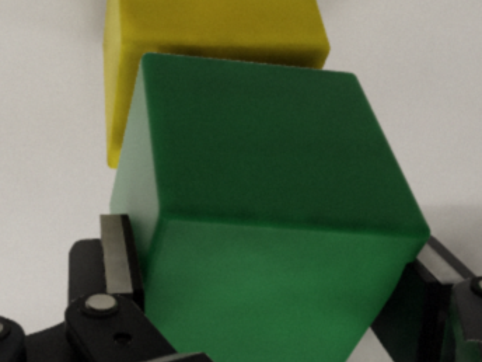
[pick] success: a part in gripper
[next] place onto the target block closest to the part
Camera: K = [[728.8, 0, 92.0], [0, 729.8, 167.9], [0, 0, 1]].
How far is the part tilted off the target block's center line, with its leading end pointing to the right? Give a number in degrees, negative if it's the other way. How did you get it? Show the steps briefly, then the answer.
Leading end at [223, 142]
30 mm back along its center line: [244, 233]
If it were straight, that would be at [239, 248]
The difference has a component of 6.3 px to the right
At about 4.64 px/mm, that's 6.3 / 4.64 = 1.4 mm
Its tail end leans asin(1.4 / 30) = 3° that way, so its leading end points to the left
=> -3

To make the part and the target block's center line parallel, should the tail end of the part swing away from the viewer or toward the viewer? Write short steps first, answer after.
Leading end at [223, 142]
30 mm back along its center line: [244, 233]
If it were straight, that would be at [239, 248]
The difference has a component of 12.0 px toward the viewer
At about 2.29 px/mm, that's 12.0 / 2.29 = 5.2 mm
Its tail end leans asin(5.2 / 30) = 10° that way, so its leading end points away from the viewer
=> away

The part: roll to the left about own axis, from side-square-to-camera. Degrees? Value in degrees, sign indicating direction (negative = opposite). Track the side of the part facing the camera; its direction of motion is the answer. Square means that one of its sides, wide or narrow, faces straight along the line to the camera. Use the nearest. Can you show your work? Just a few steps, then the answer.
Across its leading end, its midline runs from [123, 133] to [319, 150]
Square to the camera, that would run from [125, 164] to [325, 118]
So it's rolled about 24° to the right
=> -24

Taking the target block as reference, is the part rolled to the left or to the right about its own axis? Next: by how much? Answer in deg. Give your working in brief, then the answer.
Across its leading end, its midline runs from [123, 133] to [319, 150]
Matched to the target block, that would run from [122, 139] to [322, 144]
So it's rolled about 5° to the right
=> right, 5°

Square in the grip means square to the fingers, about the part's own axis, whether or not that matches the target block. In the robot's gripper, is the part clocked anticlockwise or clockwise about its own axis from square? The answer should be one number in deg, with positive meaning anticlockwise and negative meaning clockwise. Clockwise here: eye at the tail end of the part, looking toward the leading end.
-9

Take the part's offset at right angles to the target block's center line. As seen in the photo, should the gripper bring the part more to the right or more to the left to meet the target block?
It should bring it more to the left.
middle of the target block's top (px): [209, 116]
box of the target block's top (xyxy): [106, 43, 334, 174]
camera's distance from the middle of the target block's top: 18.9 cm
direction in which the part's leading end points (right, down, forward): [-0.02, -0.68, 0.73]
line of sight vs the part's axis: 42°
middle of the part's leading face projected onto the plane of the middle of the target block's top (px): [218, 113]
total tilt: 10°
